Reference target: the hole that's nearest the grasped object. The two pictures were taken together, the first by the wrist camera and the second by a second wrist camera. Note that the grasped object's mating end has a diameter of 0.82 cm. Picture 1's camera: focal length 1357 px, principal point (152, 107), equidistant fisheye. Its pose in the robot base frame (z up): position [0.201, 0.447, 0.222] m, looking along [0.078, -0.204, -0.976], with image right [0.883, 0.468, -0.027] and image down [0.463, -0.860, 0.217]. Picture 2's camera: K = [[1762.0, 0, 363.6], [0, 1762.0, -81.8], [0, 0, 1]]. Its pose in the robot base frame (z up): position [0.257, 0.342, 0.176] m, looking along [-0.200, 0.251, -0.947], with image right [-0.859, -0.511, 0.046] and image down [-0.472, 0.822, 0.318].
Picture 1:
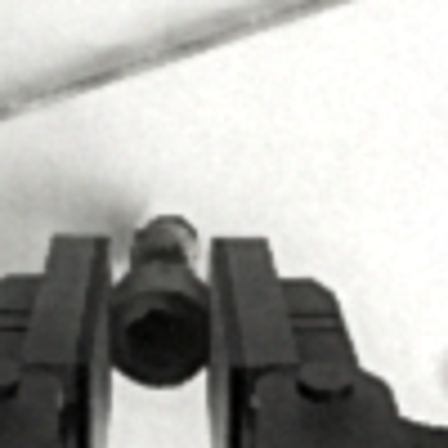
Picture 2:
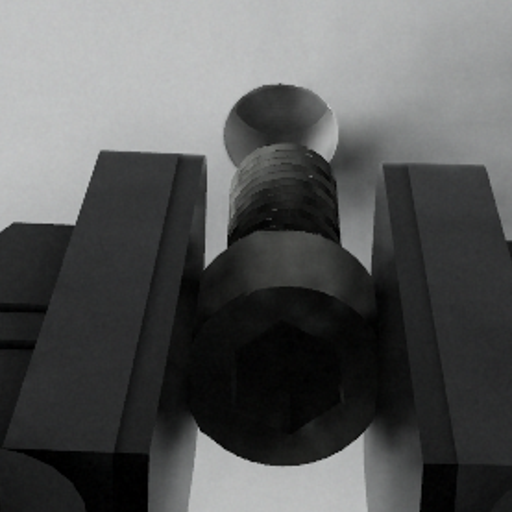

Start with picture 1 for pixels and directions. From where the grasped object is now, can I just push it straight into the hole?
Not yet. Tilt the grasped object's rear end 3 deg toward the viewer, pivoting on its leading end. Move the grasped object 1.6 mm away from the viewer. Then slide it straight in.
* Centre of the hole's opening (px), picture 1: (166, 245)
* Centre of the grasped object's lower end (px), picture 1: (163, 248)
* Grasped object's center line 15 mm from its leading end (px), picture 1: (161, 293)
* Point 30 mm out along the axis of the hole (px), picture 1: (161, 328)
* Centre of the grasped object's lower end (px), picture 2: (283, 188)
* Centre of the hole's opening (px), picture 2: (281, 136)
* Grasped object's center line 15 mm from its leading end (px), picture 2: (284, 278)
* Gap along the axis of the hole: 5.9 mm
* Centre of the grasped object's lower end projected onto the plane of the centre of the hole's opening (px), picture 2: (283, 154)
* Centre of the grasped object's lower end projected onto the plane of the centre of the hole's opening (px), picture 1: (164, 234)
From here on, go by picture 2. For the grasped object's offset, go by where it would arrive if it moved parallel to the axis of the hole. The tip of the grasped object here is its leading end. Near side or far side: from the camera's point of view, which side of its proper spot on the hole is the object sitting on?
Far side
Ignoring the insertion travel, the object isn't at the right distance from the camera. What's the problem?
It's too far from the camera.
